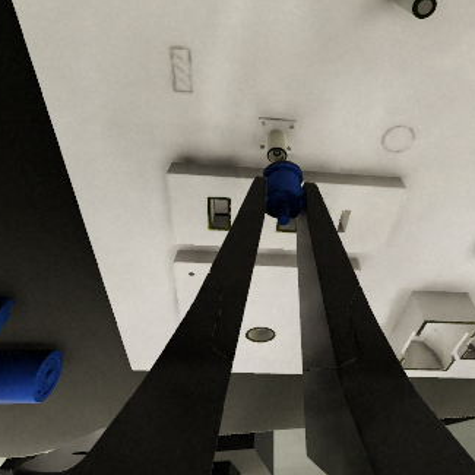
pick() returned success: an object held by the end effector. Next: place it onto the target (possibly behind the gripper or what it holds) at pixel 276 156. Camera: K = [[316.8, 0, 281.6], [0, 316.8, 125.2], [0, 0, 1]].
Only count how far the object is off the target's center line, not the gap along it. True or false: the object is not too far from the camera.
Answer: True

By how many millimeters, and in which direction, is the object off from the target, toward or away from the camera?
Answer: 3.3 mm toward the camera

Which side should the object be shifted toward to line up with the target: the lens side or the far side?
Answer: the far side

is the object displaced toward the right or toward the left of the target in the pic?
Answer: toward the right

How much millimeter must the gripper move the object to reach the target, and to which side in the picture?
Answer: 2.1 mm to the left
